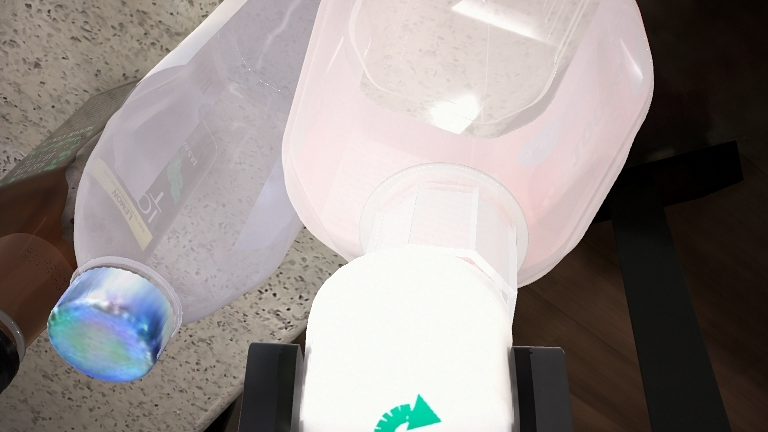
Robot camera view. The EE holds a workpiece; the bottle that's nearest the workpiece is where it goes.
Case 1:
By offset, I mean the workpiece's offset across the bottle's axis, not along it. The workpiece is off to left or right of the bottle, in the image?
Left
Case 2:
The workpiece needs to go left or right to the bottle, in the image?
Right
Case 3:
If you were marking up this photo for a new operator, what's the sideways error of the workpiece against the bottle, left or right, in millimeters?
Left, 3.9 mm
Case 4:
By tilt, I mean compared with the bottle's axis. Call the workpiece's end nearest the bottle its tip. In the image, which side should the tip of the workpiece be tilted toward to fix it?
Right
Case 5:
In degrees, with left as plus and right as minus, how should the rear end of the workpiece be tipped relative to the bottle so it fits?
+6°
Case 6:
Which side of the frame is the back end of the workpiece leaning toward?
Right
